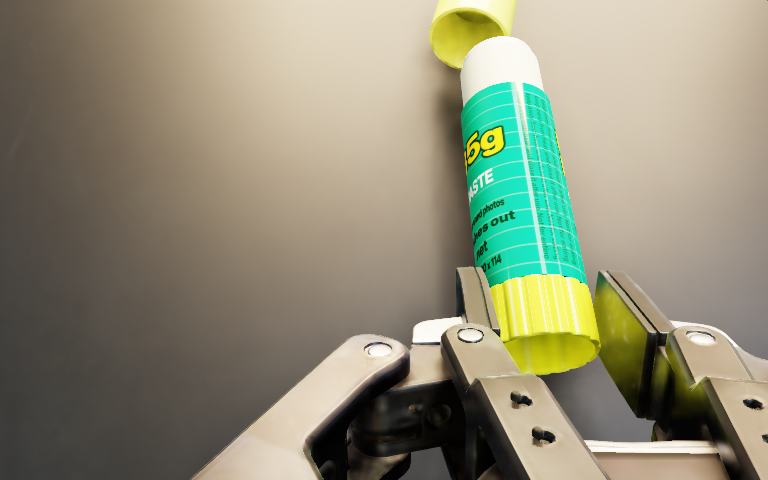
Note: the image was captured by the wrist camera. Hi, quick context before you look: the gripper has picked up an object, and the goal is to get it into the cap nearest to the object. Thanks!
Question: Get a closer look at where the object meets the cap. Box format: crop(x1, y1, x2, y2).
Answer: crop(270, 0, 650, 380)
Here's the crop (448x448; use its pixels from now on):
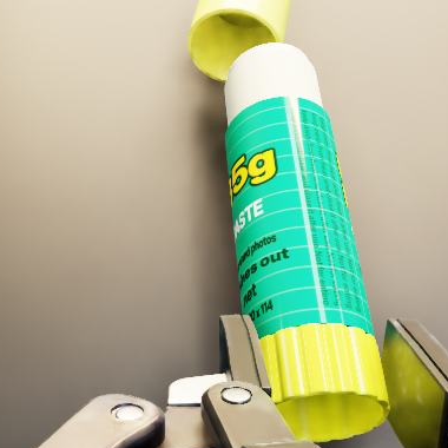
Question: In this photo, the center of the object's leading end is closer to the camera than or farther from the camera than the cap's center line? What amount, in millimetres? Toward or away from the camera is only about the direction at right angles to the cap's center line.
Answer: closer, 5.5 mm
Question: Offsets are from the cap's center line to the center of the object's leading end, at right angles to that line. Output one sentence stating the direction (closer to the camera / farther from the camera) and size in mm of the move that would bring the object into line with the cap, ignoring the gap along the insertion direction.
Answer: Move it 5.5 mm farther from the camera.
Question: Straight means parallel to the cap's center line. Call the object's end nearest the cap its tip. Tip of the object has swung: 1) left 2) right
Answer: 1
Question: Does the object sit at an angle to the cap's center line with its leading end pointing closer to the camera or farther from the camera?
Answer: farther
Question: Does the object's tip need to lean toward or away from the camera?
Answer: It needs to lean toward the camera.
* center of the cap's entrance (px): (233,48)
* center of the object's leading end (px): (268,74)
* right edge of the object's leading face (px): (309,75)
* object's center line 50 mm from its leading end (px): (288,206)
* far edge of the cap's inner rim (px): (227,81)
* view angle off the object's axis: 43°
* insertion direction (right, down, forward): [0.24, -0.83, 0.50]
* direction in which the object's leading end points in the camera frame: [-0.01, -0.84, 0.54]
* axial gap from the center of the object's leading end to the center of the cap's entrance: 14.4 mm
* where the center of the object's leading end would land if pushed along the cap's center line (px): (275,42)
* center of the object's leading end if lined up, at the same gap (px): (225,80)
